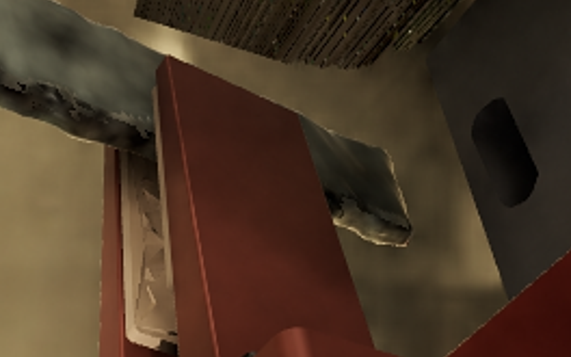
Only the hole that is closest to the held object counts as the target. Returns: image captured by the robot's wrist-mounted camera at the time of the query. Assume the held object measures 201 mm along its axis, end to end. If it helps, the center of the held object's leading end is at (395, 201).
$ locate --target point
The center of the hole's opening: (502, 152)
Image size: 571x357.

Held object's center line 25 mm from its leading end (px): (283, 155)
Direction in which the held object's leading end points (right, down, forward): [0.78, 0.33, 0.53]
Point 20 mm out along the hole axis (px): (407, 108)
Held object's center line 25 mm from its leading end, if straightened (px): (277, 153)
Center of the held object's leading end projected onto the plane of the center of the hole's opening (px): (417, 210)

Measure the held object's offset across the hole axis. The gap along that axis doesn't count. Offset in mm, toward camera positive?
-16.4 mm

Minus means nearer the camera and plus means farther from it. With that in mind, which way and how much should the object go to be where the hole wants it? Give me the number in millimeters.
-16.4 mm

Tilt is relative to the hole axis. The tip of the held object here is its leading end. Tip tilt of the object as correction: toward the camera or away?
As correction, the tip should be tilted 5° toward the camera.
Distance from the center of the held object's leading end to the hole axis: 22.2 mm
